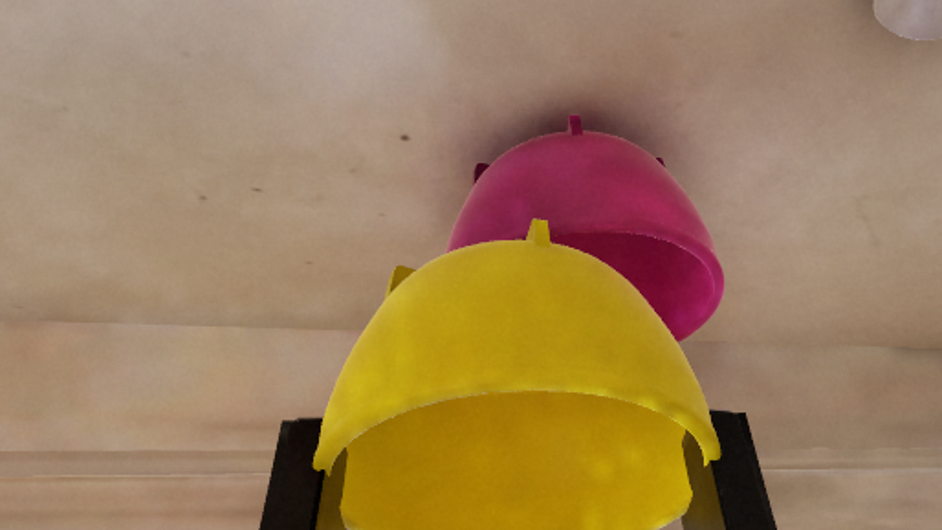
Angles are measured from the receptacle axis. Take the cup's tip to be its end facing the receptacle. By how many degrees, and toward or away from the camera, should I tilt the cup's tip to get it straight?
8 degrees, toward the camera.
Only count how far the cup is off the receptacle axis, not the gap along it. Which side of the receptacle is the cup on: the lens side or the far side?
the lens side
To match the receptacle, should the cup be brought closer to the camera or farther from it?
Farther
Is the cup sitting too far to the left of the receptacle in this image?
Yes
